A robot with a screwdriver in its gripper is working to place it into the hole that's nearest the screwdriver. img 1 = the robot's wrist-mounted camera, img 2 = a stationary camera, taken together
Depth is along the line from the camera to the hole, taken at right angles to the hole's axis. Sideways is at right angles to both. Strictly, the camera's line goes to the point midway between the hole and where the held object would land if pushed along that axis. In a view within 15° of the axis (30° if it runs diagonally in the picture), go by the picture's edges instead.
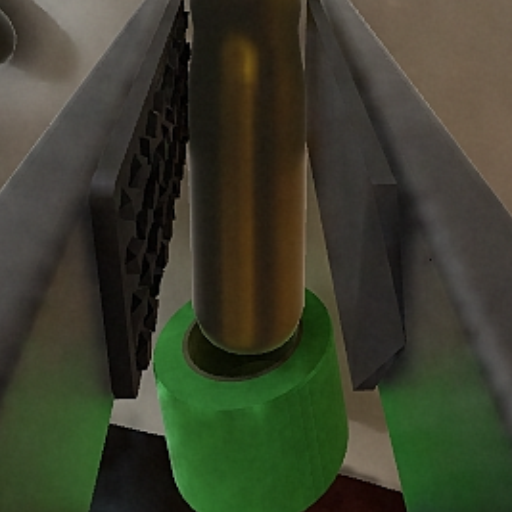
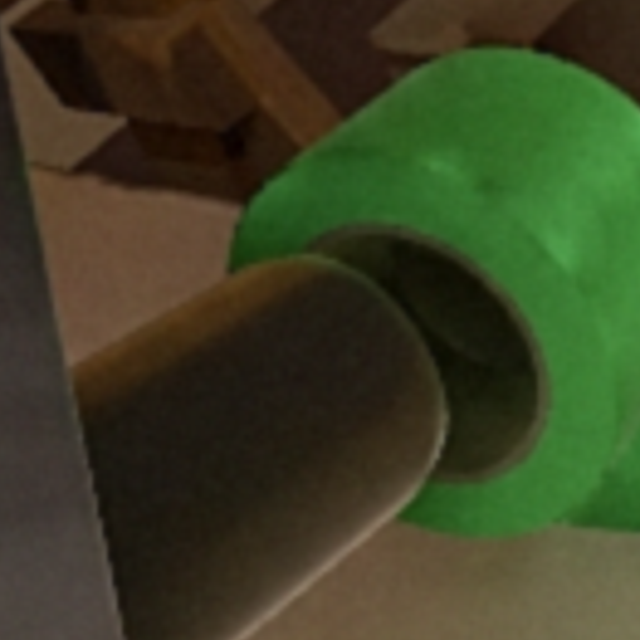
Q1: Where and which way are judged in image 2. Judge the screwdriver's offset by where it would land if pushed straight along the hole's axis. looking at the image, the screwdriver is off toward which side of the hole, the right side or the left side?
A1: the left side

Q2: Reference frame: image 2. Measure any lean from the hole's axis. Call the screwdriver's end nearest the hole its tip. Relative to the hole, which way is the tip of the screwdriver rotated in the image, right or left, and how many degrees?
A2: Right, 8 degrees
